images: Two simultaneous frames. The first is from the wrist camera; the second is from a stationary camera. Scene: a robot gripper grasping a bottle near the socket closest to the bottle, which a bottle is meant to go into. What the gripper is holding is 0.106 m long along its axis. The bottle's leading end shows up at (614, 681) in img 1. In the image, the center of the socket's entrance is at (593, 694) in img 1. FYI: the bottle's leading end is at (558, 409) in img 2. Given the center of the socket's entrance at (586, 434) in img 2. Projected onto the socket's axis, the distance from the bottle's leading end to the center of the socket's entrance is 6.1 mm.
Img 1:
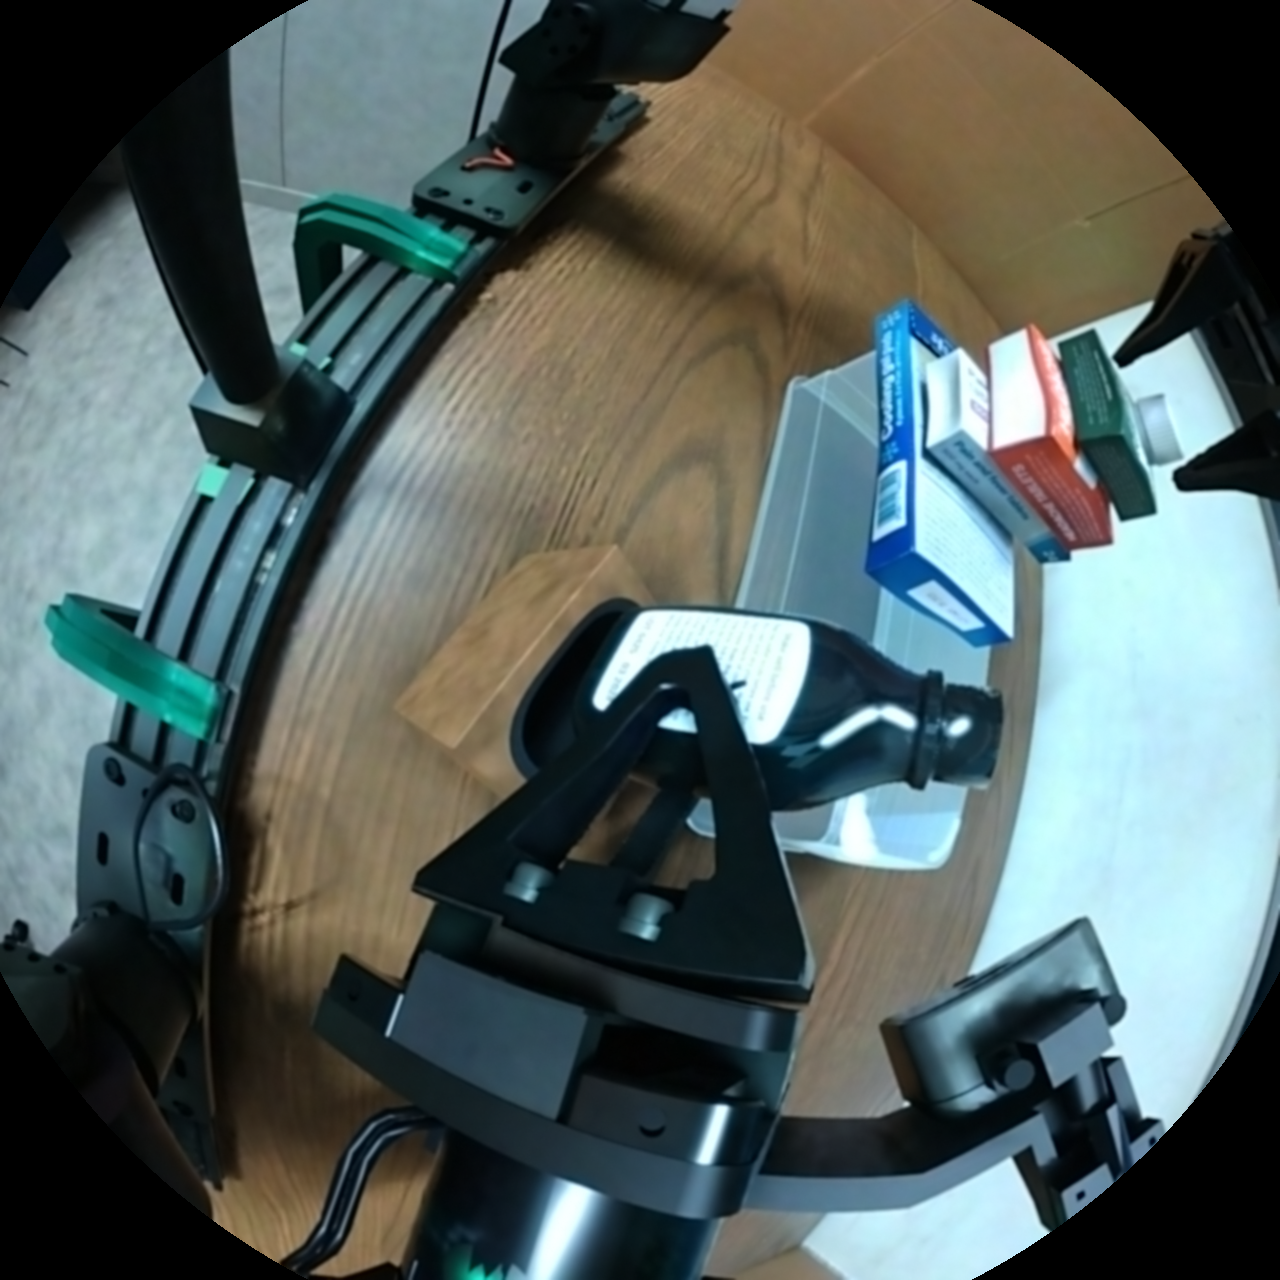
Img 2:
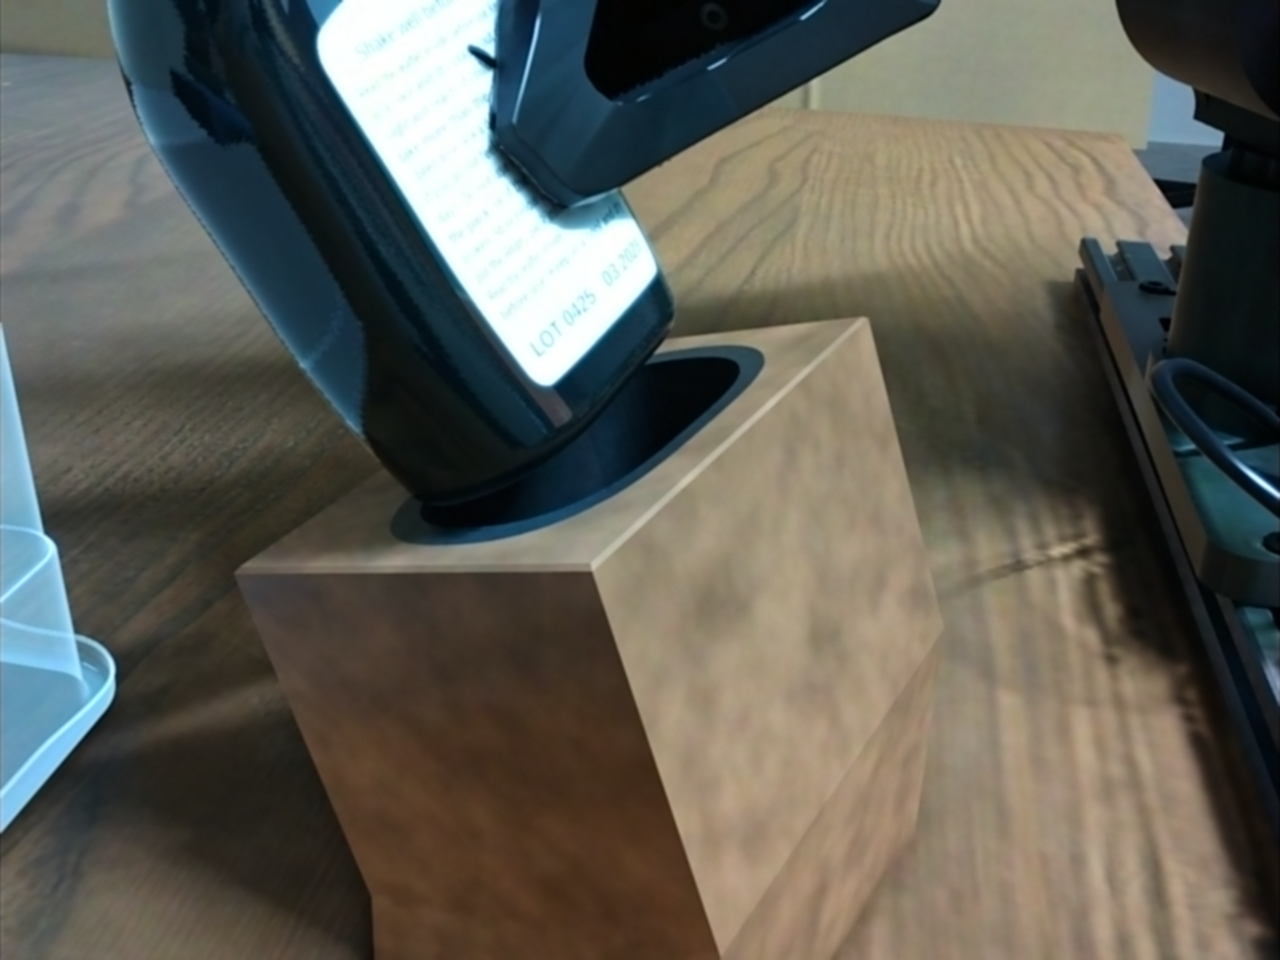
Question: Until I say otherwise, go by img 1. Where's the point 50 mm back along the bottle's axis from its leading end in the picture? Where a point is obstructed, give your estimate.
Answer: (775, 708)

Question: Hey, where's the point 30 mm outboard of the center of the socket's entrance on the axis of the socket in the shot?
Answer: (664, 711)

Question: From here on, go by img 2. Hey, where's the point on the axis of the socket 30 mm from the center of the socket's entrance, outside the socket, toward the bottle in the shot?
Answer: (521, 231)

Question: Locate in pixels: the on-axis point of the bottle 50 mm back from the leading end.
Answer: (347, 87)

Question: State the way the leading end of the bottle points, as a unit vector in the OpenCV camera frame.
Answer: [0.52, 0.80, 0.32]

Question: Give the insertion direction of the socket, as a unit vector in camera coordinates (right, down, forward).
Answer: [0.28, 0.90, 0.34]

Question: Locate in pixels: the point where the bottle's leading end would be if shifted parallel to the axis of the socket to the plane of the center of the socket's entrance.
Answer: (572, 450)

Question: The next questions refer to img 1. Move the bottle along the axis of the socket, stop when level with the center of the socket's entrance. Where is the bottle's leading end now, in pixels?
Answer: (601, 678)

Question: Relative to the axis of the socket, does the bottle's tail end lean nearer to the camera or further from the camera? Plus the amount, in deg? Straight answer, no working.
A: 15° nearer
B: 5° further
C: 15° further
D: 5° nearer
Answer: C

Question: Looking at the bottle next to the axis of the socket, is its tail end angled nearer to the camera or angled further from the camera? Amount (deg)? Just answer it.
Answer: Further, 15°

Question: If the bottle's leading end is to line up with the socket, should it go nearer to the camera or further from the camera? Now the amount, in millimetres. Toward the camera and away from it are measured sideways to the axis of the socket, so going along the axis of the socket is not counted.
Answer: Nearer, 2 mm

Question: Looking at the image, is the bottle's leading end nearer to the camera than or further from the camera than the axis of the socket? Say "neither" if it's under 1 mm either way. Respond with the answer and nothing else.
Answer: Further
